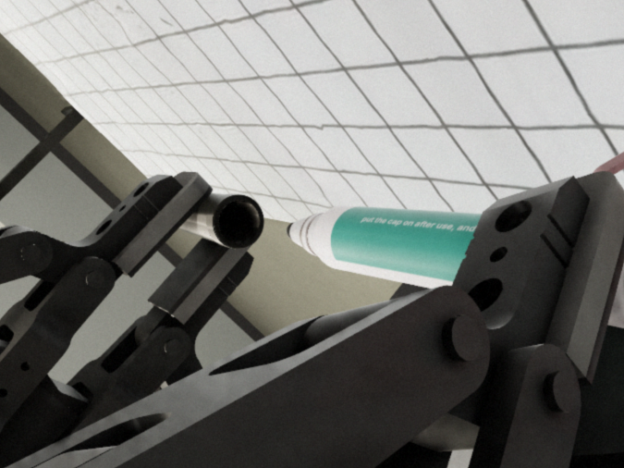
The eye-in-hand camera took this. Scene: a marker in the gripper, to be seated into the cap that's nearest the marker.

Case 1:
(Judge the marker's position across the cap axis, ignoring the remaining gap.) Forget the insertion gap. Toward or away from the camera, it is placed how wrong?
Too far away from the camera

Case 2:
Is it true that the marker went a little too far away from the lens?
Yes

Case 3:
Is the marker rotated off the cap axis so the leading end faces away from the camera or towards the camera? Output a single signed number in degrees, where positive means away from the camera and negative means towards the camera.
0

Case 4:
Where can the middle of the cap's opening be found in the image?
[239, 222]

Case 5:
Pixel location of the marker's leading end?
[288, 230]

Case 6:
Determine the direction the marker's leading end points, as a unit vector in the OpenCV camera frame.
[-0.52, -0.09, 0.85]

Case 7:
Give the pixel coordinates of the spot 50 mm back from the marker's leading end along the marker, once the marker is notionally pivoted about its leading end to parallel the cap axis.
[380, 248]

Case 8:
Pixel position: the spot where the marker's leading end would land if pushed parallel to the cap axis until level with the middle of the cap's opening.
[264, 225]

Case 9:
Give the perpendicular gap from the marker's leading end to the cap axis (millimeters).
7.9 mm
